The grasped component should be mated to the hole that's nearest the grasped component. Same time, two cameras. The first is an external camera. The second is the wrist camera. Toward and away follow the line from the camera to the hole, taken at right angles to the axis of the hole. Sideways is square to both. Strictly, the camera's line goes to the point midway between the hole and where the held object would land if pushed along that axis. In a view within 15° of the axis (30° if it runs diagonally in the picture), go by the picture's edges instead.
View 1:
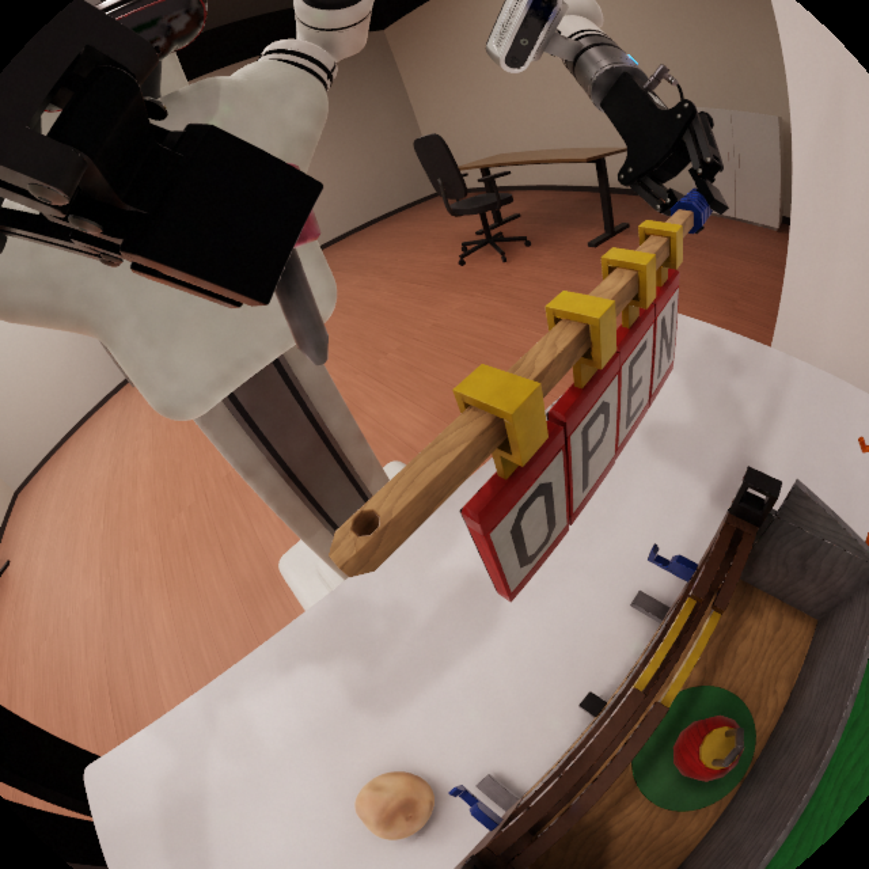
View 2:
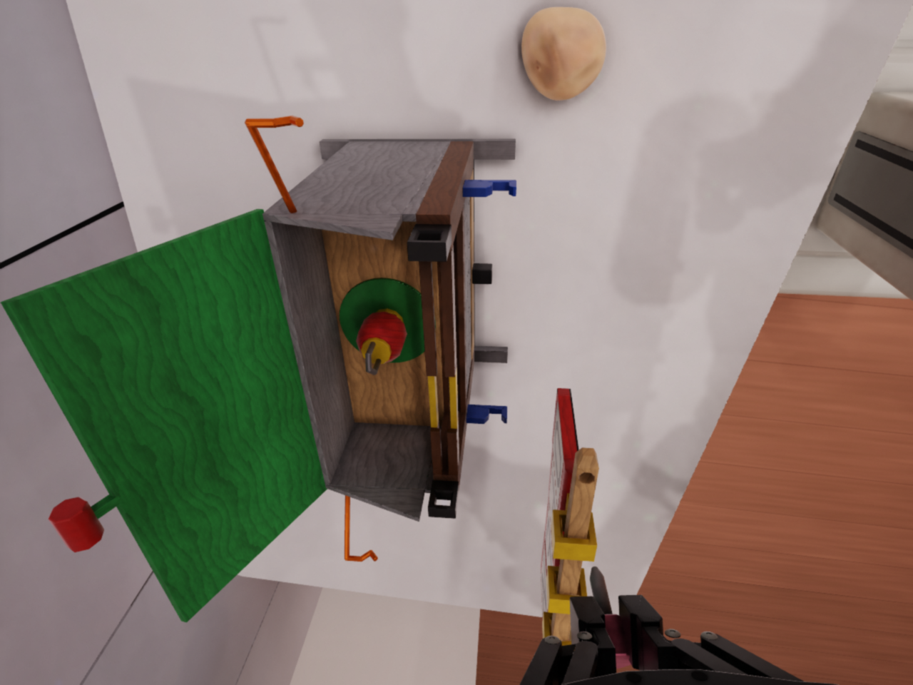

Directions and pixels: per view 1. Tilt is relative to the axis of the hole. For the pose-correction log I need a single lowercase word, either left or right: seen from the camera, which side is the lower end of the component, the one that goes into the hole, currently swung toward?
left

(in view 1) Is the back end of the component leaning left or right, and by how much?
Right, 7°

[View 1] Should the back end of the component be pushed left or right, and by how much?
Left, 7°

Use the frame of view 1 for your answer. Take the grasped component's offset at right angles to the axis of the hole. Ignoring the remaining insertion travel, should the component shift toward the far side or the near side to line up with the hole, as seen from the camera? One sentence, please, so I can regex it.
It should shift toward the near side.

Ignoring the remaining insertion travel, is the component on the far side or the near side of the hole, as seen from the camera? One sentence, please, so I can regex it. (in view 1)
It is on the far side.

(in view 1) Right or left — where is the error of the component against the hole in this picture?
Right

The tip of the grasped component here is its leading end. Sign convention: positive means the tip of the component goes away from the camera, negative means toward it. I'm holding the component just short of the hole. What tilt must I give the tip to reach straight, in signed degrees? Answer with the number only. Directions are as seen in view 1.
8

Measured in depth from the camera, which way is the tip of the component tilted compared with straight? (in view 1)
Toward the camera

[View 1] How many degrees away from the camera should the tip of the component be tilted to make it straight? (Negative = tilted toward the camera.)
8°
